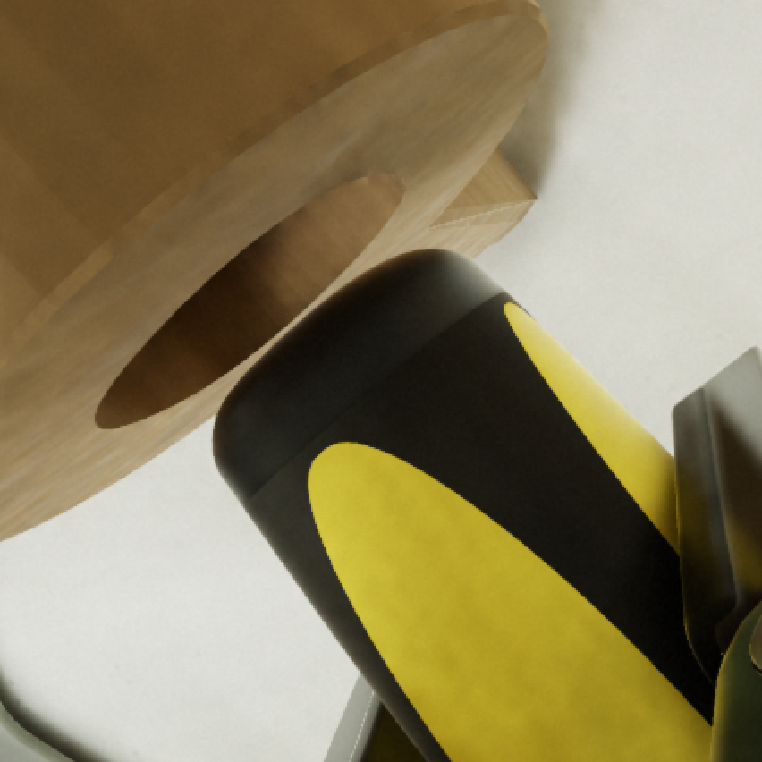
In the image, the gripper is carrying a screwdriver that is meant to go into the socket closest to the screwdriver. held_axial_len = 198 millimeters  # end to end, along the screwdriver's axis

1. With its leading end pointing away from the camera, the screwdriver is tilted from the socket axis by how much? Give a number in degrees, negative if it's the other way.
-1

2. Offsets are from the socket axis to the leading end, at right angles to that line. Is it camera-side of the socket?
Yes.

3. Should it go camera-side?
No.

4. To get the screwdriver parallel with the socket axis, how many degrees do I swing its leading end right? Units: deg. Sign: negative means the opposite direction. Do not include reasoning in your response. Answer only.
-1

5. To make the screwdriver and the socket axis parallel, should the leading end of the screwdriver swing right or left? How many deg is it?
1 deg left

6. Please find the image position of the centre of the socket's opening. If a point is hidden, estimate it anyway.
[259, 303]

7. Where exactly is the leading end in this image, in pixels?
[310, 318]

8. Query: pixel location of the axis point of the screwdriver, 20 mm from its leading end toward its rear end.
[493, 532]

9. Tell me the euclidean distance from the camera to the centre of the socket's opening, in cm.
8.5 cm

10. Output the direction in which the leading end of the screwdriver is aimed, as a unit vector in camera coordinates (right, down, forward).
[-0.64, -0.76, -0.15]

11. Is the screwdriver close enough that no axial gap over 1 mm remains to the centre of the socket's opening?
no

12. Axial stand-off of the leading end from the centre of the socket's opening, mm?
4.5 mm

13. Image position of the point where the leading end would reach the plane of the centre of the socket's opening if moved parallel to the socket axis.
[267, 269]
